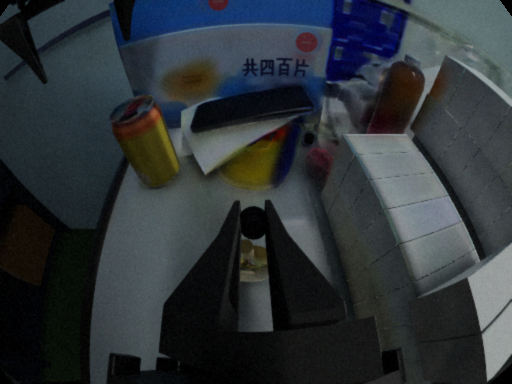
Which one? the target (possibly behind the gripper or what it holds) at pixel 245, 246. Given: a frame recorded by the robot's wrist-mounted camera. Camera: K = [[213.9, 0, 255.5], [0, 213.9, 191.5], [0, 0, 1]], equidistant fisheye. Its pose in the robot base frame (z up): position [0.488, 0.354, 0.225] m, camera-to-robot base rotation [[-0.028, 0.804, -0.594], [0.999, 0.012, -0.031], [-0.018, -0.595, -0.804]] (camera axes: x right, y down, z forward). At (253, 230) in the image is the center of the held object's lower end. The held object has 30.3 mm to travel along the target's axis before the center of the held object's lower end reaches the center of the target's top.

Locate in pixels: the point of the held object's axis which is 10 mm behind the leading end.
(253, 219)
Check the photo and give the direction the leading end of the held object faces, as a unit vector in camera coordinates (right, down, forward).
[0.01, 0.75, 0.66]
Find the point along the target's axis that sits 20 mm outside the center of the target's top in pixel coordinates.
(243, 234)
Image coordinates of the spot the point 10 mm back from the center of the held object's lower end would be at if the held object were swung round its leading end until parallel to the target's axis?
(253, 222)
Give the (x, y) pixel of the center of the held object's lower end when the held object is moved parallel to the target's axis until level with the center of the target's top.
(254, 248)
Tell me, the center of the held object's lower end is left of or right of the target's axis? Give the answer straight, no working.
Right
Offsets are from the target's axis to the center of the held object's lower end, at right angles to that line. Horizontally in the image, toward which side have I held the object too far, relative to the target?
The right.
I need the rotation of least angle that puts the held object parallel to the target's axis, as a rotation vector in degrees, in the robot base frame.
[0, 12, 0]
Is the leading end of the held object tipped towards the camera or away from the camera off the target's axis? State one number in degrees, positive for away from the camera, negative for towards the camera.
-12
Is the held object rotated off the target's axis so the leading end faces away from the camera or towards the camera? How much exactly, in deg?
12° towards
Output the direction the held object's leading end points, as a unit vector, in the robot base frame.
[0.21, 0.00, -0.98]
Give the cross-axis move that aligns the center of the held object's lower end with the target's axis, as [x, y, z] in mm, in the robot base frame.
[-1.5, -7.1, 0.0]
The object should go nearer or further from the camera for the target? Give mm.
Further, 2.5 mm.
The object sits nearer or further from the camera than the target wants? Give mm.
Nearer, 2.5 mm.
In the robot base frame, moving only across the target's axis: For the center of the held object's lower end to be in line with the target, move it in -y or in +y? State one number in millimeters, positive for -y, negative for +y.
7.1
